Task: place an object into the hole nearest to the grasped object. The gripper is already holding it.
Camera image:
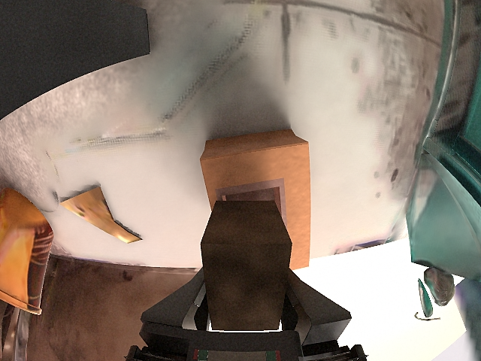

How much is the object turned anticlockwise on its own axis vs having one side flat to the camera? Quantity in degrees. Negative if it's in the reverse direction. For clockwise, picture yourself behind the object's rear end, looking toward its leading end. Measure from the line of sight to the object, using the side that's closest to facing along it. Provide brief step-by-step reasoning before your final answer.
Across its leading end, its midline runs from [217, 241] to [272, 241]
Square to the camera, that would run from [217, 241] to [272, 240]
So it's rolled about 1° clockwise
=> -1
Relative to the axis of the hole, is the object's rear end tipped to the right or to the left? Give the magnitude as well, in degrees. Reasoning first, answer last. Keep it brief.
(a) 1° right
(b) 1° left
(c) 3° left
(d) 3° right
Leading end at [245, 241]
50 mm back along its center line: [245, 276]
If it were straight, that would be at [250, 281]
The difference has a component of 3.4 px to the left
At about 1.39 px/mm, that's 3.4 / 1.39 = 2.4 mm
Its rear end leans asin(2.4 / 50) = 3° that way, so its leading end points to the right
=> c
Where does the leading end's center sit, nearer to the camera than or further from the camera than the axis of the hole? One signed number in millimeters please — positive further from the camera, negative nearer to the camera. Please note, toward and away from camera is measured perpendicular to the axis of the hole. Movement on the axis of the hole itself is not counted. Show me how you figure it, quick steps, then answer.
Leading end at [245, 241], hole at [256, 229]
Gap along the axis ≈ 10.2 mm
Pushed straight in, it lands at [244, 235]
Its miss has a component of 3.4 px further from the camera
Scale that way ≈ 0.85 px/mm
Offset = 3.4 / 0.85 = 4.0 mm
=> 4.0
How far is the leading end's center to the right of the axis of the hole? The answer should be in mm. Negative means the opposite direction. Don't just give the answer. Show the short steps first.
Leading end at [245, 241], hole at [256, 229]
Gap along the axis ≈ 10.2 mm
Pushed straight in, it lands at [244, 235]
Its miss has a component of 12.8 px to the left
Scale that way ≈ 1.05 px/mm
Offset = 12.8 / 1.05 = 12.2 mm
=> -12.2
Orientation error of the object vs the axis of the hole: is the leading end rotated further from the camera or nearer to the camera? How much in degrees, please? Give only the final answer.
7° further
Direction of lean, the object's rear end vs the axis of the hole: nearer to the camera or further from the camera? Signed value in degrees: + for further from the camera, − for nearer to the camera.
-7
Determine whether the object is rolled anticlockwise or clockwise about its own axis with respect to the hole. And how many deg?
9° clockwise
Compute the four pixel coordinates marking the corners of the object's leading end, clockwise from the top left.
[215, 200], [274, 200], [269, 274], [220, 274]
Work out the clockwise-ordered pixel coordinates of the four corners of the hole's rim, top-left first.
[221, 195], [279, 186], [284, 255], [236, 263]
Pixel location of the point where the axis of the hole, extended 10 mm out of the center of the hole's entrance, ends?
[257, 235]
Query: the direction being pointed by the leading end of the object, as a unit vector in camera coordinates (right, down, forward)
[0.01, -0.24, 0.97]
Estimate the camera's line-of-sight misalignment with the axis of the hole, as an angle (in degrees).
35
